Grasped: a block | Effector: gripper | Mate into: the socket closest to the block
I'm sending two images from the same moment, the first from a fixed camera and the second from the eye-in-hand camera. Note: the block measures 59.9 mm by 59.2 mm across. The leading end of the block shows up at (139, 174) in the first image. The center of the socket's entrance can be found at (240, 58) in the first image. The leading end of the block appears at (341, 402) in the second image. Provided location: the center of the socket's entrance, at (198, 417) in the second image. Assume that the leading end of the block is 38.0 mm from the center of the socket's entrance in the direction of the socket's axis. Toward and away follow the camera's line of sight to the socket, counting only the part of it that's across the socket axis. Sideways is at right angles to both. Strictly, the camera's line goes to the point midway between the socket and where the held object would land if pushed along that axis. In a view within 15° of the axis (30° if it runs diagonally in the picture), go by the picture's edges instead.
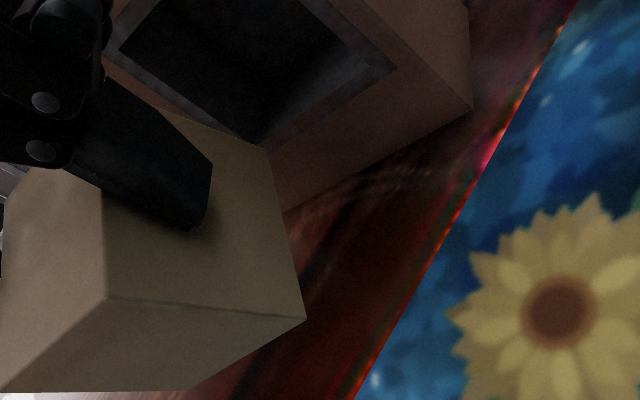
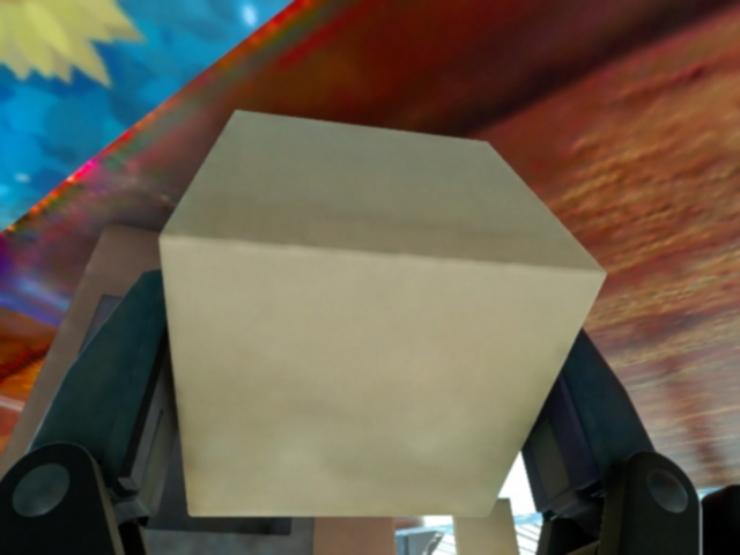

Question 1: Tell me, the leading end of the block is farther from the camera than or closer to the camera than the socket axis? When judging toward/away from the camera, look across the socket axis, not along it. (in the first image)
farther

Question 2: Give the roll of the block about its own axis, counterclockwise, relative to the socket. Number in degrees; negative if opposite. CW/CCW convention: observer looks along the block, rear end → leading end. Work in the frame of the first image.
-1

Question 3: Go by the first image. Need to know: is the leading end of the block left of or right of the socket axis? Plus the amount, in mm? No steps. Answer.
16.8 mm left
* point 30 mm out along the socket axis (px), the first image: (219, 121)
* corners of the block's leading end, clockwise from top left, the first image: (95, 82), (267, 148), (168, 235), (3, 200)
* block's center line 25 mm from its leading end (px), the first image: (145, 241)
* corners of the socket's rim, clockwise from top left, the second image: (118, 313), (305, 344), (290, 536), (40, 524)
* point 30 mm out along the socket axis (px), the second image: (206, 374)
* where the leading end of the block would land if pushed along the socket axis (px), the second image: (304, 449)
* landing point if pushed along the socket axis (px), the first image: (173, 94)
